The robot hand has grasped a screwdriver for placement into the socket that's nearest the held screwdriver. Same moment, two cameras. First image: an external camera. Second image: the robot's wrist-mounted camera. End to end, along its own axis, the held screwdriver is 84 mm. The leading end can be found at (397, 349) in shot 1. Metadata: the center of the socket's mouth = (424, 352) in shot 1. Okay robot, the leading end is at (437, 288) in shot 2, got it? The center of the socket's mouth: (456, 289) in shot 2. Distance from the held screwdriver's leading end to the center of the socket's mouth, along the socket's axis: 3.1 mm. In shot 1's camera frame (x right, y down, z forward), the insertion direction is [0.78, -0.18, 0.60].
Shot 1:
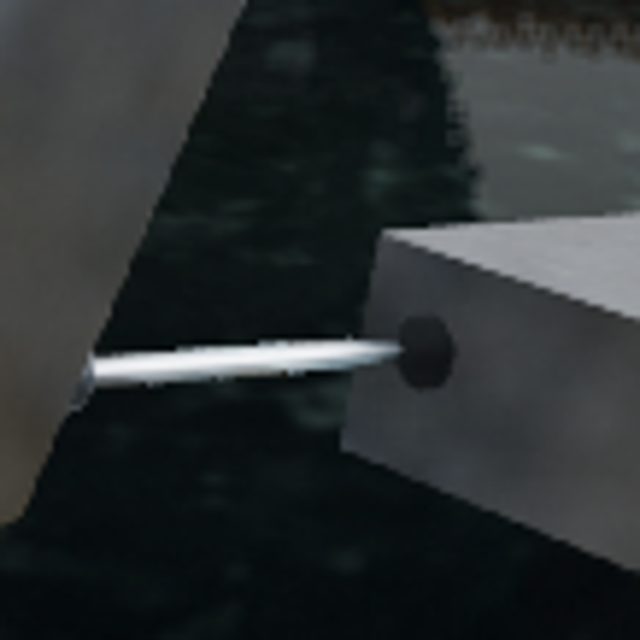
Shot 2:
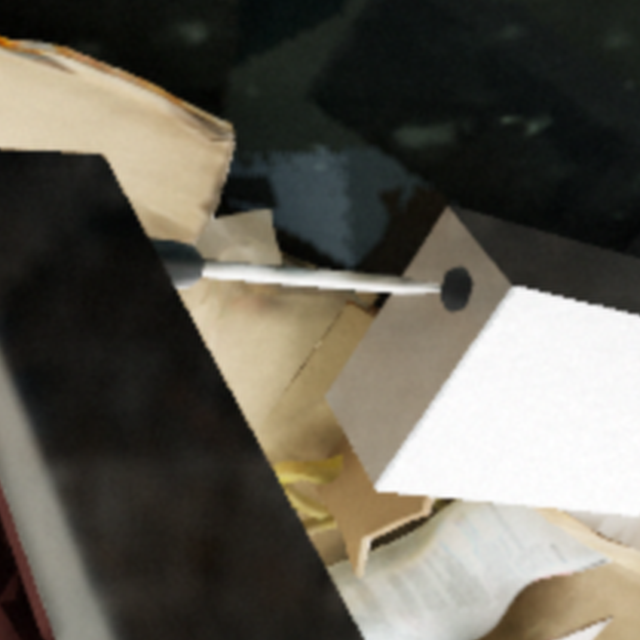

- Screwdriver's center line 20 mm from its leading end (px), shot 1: (207, 364)
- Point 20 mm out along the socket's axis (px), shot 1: (216, 375)
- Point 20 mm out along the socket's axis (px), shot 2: (320, 257)
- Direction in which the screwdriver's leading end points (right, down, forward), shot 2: [0.82, 0.12, 0.56]
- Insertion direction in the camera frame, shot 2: [0.80, 0.22, 0.55]
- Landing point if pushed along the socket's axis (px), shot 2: (457, 292)
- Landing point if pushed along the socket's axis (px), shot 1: (426, 346)
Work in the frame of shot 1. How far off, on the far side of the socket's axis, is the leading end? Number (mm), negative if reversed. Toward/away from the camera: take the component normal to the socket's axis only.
-0.3
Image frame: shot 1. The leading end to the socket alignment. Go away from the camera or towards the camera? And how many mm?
0.3 mm away
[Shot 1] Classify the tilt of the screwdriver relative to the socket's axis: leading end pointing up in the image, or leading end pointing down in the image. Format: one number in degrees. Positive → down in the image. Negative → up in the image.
1.0
